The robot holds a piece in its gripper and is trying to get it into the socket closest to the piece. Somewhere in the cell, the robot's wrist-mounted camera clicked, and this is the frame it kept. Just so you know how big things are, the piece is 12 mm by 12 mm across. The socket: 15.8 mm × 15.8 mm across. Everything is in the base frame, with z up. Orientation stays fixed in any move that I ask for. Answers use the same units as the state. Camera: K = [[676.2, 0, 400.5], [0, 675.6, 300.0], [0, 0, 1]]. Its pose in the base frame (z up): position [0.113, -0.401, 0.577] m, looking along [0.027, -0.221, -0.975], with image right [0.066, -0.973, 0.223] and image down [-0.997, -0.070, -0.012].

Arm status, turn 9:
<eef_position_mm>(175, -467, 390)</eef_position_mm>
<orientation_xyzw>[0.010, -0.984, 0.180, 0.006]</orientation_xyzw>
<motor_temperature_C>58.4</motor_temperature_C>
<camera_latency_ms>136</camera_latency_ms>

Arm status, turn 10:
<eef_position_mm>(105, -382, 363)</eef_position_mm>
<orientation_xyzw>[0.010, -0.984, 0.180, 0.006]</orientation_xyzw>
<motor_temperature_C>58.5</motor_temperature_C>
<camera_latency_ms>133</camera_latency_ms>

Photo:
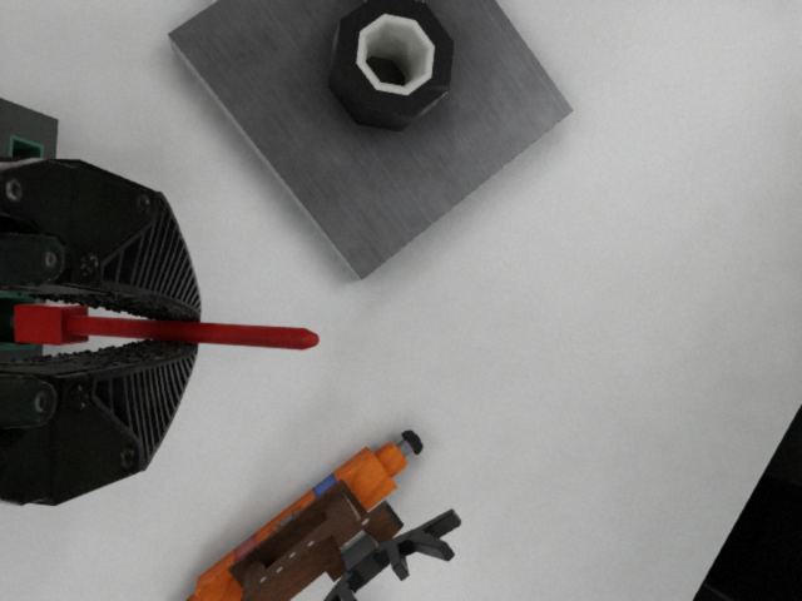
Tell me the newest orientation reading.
[0.010, -0.984, 0.180, 0.006]
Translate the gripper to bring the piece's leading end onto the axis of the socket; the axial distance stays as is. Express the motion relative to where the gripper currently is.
(0, -2, -4)
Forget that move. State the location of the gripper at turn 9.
(175, -467, 390)
